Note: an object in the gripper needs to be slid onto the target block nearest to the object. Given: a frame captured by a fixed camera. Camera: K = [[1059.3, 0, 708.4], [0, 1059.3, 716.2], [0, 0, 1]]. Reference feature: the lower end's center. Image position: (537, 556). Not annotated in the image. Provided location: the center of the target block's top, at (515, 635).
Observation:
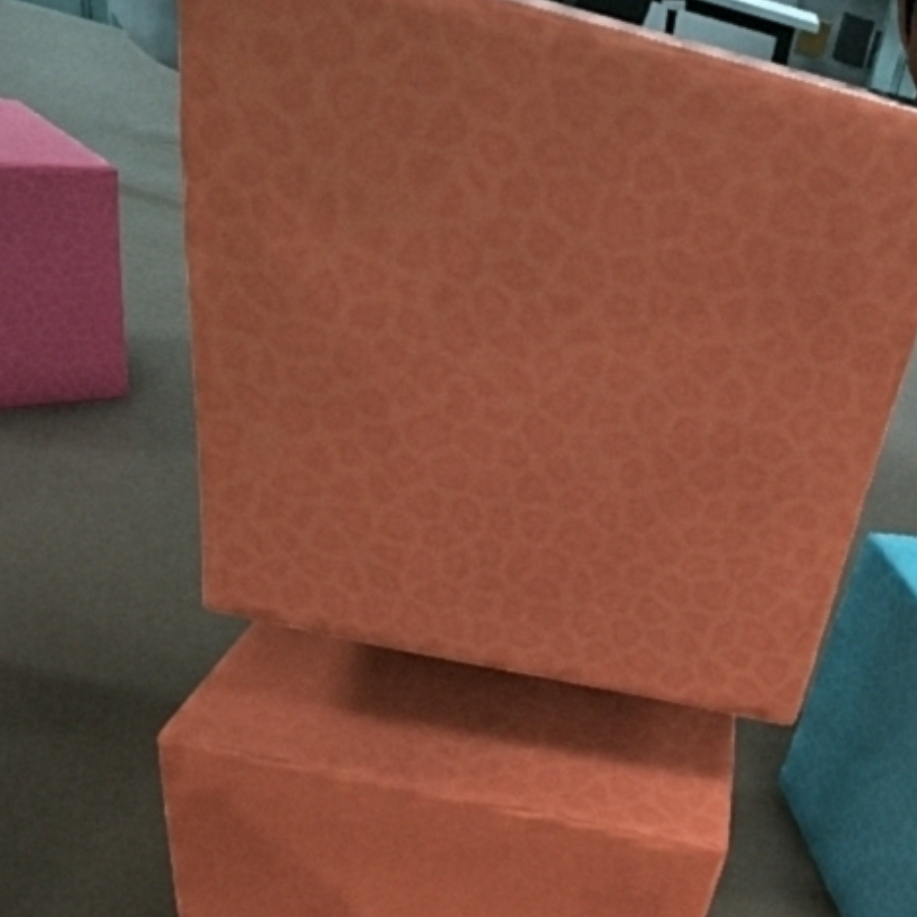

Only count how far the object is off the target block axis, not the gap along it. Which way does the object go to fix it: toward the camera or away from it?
Toward the camera, 4.8 mm.
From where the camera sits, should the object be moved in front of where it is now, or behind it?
in front
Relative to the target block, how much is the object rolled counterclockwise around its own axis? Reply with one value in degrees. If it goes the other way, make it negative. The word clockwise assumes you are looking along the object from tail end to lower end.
5
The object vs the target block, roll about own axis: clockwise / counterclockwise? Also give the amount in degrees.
Counterclockwise, 5 degrees
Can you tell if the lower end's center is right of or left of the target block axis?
Right
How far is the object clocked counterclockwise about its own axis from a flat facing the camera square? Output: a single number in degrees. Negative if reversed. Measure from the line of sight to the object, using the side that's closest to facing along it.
-2
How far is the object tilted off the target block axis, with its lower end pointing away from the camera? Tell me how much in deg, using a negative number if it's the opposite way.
-3
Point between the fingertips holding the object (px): (559, 409)
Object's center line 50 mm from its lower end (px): (608, 115)
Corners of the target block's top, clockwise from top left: (362, 478), (750, 574), (731, 857), (155, 729)
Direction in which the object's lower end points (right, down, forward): [-0.23, 0.82, 0.53]
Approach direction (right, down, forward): [-0.23, 0.78, 0.58]
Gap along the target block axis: 9.3 mm
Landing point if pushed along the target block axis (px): (527, 617)
